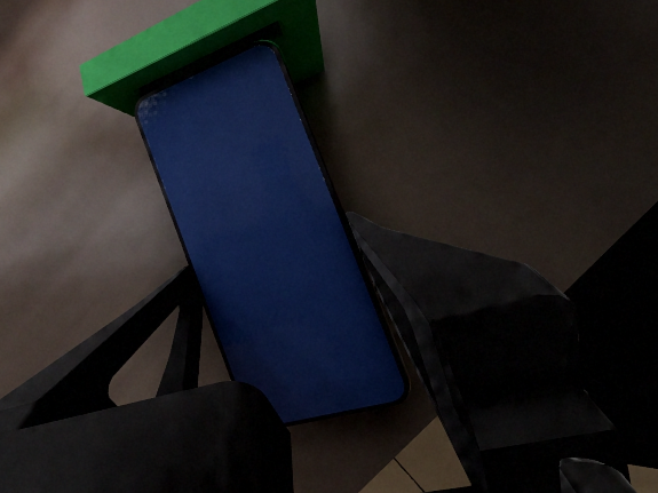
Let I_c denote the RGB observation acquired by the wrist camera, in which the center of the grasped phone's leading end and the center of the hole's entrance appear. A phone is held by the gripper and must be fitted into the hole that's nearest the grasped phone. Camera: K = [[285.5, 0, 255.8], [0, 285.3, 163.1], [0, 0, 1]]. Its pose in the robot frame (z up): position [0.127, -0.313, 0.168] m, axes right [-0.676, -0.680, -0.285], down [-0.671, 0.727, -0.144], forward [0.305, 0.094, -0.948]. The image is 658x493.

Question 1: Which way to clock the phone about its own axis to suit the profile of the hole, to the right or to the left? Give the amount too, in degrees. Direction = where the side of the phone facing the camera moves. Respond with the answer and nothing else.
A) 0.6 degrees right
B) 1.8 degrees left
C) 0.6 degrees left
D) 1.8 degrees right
B

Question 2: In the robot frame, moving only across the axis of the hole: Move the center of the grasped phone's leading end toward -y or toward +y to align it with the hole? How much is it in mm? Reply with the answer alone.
-y, 3.3 mm

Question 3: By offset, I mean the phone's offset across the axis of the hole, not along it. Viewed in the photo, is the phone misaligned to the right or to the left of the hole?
Left

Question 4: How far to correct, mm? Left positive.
-3.7 mm

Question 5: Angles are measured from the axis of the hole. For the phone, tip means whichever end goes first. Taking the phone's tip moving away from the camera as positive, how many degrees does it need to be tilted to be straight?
10.6°

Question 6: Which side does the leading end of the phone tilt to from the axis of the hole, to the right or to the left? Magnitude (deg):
left, 4.4 degrees

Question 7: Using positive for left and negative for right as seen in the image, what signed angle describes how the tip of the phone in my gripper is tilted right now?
4.4°

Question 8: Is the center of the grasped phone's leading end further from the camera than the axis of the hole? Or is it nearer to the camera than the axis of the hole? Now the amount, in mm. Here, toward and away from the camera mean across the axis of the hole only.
further, 0.6 mm

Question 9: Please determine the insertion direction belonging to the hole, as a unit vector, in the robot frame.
[0.89, -0.46, 0.00]

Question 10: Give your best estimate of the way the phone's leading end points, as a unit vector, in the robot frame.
[0.88, -0.44, 0.20]

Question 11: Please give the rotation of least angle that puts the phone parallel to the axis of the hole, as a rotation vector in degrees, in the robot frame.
[5, 10, -1]

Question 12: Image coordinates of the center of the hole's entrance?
(206, 63)

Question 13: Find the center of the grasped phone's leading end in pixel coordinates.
(199, 69)

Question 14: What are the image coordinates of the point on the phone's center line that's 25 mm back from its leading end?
(218, 120)

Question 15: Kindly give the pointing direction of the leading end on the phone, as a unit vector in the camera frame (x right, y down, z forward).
[-0.35, -0.93, 0.04]

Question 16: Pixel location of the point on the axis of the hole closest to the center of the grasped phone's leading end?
(207, 67)

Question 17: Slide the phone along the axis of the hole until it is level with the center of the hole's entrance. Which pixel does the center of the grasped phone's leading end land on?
(198, 66)
